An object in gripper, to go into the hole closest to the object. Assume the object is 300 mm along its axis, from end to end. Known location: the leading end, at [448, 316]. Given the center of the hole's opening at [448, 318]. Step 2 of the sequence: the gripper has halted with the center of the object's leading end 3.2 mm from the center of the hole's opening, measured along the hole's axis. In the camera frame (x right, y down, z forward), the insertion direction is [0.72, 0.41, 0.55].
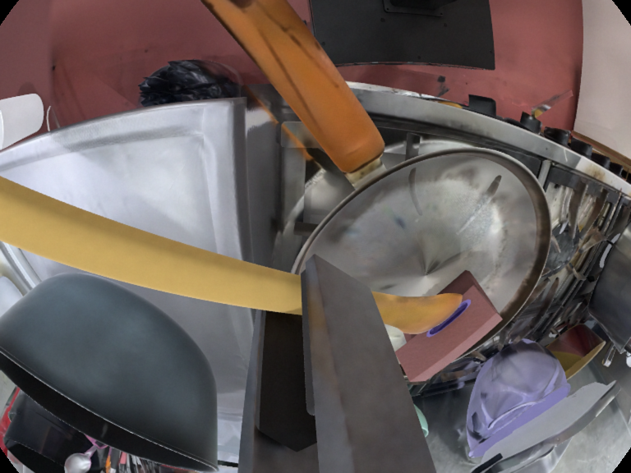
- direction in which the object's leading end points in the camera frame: [0.69, 0.29, 0.67]
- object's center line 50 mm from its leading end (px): [428, 314]
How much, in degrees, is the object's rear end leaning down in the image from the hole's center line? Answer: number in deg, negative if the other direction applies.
6
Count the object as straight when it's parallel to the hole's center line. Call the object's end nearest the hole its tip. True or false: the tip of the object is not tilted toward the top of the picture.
False
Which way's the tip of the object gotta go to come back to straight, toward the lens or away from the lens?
Toward
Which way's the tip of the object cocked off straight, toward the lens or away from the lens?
Away
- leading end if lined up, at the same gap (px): [447, 318]
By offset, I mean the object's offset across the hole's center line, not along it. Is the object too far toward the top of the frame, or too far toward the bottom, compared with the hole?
Too far toward the top
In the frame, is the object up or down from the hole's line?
It's up from the line in the frame.
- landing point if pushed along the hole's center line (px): [449, 316]
